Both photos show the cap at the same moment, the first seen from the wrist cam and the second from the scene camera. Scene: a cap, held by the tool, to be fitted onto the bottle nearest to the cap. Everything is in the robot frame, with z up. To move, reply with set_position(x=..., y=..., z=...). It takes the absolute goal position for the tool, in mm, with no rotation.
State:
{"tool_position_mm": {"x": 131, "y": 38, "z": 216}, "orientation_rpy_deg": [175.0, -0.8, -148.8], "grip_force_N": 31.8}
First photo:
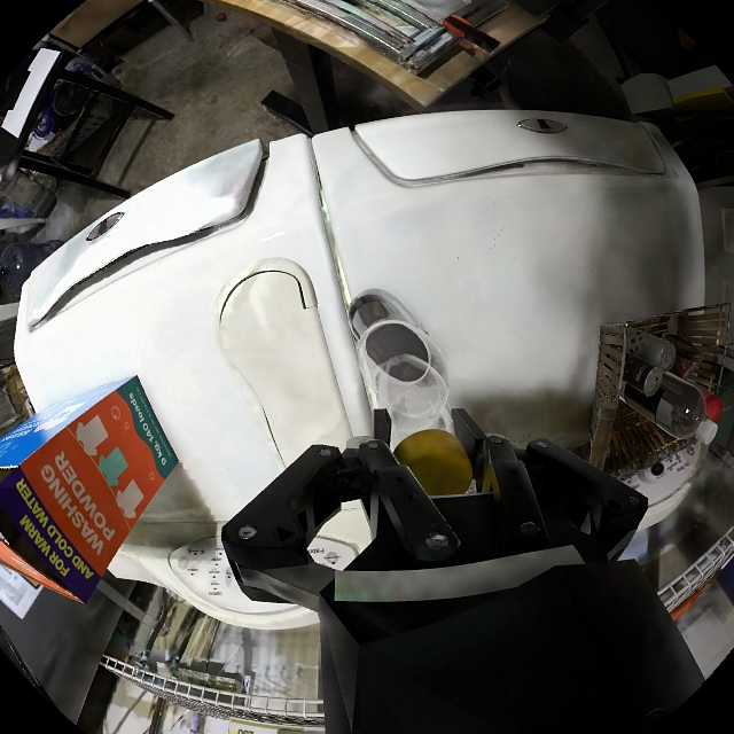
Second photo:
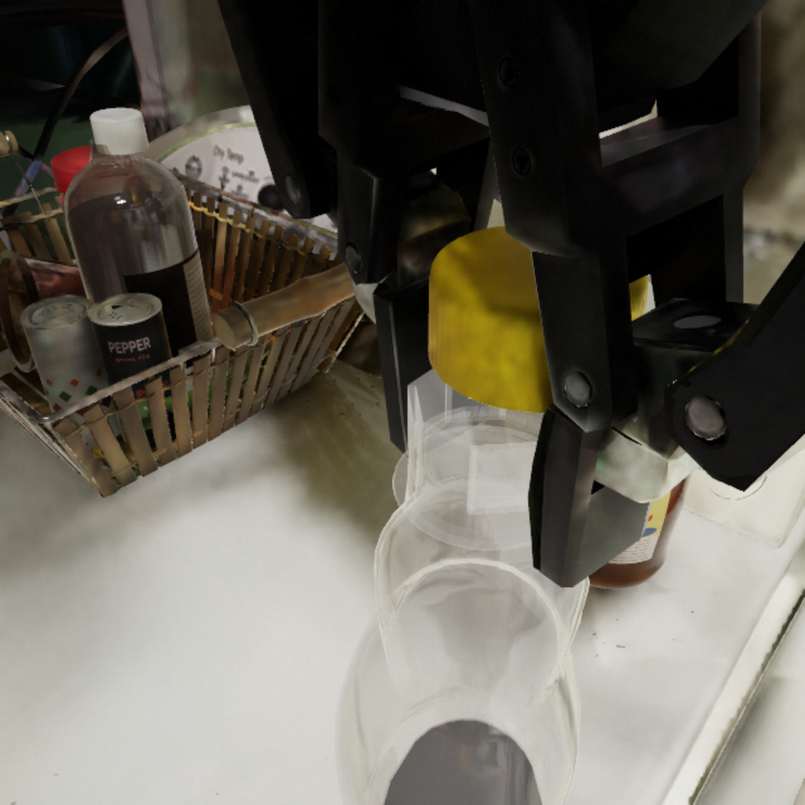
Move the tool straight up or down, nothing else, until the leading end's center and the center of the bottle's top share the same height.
set_position(x=131, y=38, z=211)
